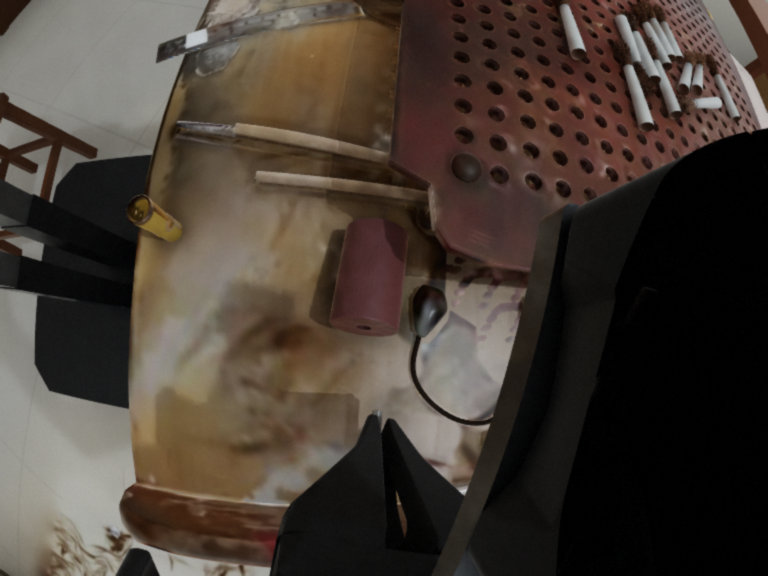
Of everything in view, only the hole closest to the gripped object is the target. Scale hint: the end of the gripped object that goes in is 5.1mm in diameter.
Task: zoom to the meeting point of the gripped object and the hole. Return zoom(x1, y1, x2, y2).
zoom(340, 300, 460, 420)
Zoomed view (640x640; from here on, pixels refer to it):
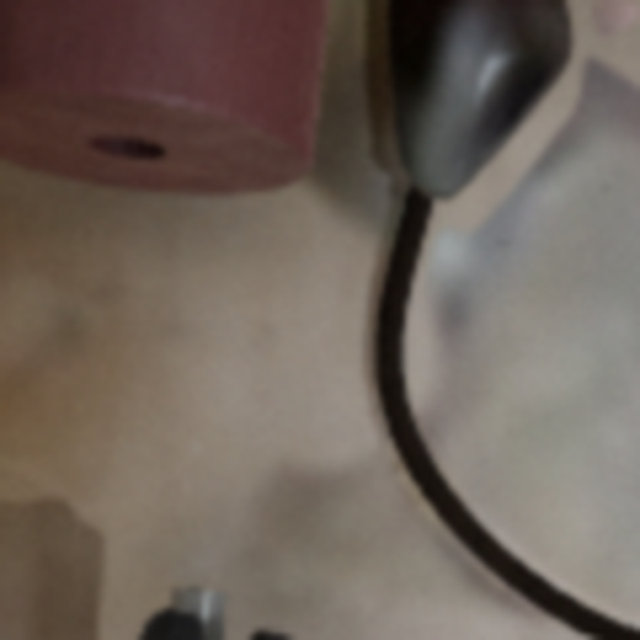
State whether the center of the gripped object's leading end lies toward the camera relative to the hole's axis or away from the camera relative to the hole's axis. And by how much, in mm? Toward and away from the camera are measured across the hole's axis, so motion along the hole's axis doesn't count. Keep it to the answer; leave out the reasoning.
Away, 7 mm
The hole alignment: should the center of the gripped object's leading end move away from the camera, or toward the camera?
Toward
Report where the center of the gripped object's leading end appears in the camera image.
[199, 589]
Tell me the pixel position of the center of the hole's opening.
[126, 147]
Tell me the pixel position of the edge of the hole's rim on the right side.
[166, 153]
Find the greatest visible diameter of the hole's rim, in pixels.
79 px
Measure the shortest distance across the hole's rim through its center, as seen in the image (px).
20 px
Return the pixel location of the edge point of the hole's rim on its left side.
[87, 142]
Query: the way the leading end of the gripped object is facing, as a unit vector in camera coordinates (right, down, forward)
[0.09, -0.95, 0.31]
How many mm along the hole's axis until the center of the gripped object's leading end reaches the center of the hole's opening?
32 mm
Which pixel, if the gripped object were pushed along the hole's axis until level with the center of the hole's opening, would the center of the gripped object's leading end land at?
[249, 186]
